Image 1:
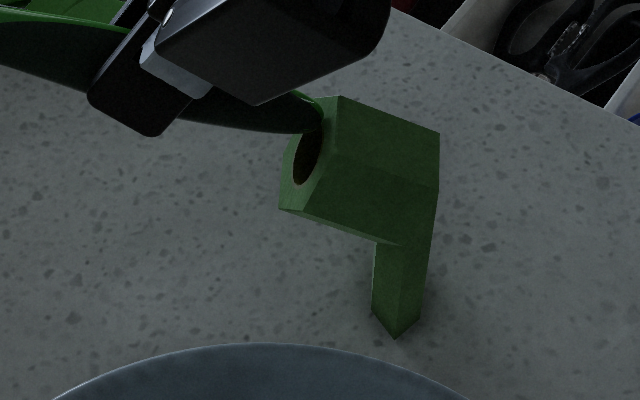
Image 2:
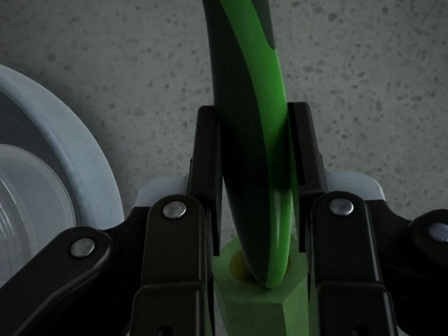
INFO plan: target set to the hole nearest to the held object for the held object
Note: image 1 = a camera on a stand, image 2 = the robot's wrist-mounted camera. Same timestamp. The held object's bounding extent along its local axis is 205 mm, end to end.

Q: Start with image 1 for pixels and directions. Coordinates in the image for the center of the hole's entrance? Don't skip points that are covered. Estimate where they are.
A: (307, 152)

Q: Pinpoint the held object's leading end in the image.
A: (323, 119)

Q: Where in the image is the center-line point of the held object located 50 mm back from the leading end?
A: (146, 73)

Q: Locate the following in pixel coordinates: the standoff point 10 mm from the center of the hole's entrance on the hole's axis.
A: (275, 141)

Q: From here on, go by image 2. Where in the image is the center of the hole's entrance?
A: (259, 263)

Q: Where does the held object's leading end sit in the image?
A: (271, 284)

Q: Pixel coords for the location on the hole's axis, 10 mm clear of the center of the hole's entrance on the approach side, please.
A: (256, 243)

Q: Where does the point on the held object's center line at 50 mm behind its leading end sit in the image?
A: (253, 149)

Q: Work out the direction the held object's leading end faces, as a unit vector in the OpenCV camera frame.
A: [0.15, 0.88, 0.45]

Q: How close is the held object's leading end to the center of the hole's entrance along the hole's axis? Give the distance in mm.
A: 1 mm

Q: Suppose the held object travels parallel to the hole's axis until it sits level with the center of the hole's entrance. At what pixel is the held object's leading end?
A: (271, 285)

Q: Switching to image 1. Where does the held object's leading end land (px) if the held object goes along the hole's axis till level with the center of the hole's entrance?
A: (324, 120)

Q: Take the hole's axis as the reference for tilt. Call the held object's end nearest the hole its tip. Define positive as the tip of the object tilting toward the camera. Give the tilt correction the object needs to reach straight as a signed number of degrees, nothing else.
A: -5

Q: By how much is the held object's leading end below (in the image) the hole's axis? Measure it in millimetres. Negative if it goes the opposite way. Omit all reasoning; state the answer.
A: -10

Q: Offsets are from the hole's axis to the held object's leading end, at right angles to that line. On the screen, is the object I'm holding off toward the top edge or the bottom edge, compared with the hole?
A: top

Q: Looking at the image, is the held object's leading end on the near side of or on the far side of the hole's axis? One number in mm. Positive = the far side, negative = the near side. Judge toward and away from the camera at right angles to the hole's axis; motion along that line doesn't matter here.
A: -4

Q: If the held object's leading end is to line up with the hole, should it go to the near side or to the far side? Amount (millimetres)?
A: Far side, 4 mm

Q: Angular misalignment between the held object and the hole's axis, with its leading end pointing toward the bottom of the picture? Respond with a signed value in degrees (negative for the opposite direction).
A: -5

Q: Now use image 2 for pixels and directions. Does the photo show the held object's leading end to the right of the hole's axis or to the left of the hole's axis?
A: Right

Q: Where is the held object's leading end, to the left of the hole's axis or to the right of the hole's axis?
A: Right

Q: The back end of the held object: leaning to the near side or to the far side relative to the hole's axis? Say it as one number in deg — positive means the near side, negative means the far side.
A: -8
